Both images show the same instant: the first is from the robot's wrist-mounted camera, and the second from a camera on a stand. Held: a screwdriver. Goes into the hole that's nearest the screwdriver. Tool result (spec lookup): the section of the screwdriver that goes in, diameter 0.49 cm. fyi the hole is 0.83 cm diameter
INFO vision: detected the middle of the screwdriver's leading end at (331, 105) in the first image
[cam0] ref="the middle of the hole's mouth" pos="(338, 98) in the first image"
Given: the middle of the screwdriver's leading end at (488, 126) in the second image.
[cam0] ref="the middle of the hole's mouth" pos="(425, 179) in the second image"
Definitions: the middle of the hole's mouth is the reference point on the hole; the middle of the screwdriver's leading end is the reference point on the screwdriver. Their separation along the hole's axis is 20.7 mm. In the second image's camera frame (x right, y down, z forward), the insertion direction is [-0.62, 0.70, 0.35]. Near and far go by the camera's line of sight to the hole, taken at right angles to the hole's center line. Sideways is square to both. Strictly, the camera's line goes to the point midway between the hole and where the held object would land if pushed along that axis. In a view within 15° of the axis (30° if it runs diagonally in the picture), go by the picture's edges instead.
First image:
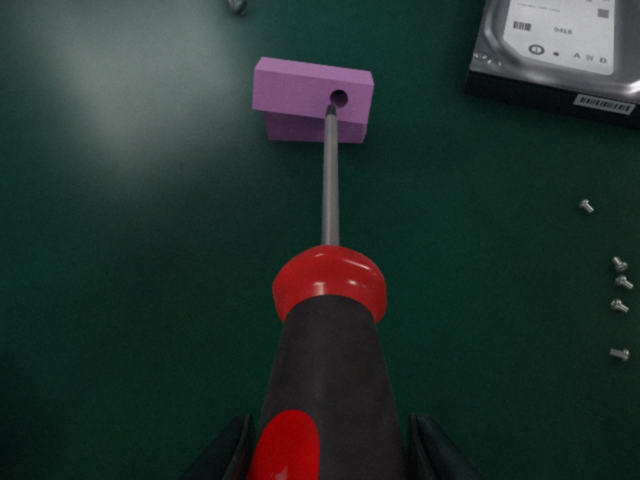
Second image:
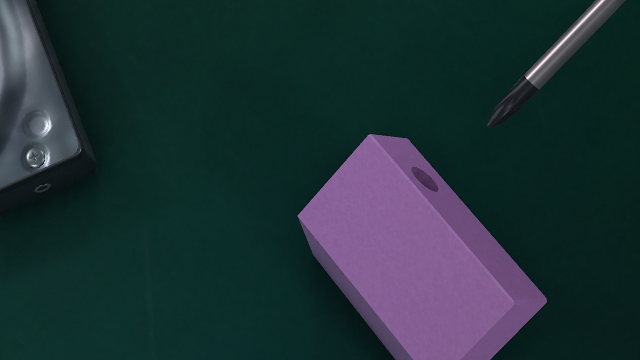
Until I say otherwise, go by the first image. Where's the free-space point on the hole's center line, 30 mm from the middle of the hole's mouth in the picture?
(339, 118)

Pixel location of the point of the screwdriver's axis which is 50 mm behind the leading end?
(329, 166)

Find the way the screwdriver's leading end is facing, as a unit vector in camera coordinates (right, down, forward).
[0.03, -0.62, 0.79]

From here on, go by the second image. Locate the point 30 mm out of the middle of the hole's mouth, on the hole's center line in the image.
(509, 86)

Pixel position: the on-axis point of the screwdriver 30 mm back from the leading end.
(582, 31)

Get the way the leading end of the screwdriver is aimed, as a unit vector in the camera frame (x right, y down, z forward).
[-0.67, 0.70, 0.24]

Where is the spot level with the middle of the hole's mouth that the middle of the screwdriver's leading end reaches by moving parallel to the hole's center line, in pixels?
(430, 190)

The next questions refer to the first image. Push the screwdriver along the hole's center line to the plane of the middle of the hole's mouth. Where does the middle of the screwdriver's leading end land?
(331, 92)

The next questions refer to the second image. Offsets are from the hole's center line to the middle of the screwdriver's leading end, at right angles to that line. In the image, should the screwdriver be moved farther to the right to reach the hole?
No

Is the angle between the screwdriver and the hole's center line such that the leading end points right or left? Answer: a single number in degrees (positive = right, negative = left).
-2

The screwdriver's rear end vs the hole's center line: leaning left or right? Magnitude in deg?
right, 2°

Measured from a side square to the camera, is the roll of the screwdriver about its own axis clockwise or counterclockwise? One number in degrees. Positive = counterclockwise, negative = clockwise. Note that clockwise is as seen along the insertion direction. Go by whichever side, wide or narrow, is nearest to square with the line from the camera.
-21

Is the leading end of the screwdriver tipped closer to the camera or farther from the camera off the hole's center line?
closer

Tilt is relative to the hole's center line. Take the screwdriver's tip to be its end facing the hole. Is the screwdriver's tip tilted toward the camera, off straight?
Yes.

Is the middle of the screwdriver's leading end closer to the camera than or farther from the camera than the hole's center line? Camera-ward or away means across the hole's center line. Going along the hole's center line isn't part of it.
closer

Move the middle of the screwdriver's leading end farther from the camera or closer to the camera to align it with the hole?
farther

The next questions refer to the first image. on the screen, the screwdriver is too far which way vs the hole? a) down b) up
b

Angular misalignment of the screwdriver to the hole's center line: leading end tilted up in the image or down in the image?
up

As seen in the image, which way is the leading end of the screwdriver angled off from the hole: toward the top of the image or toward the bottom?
top
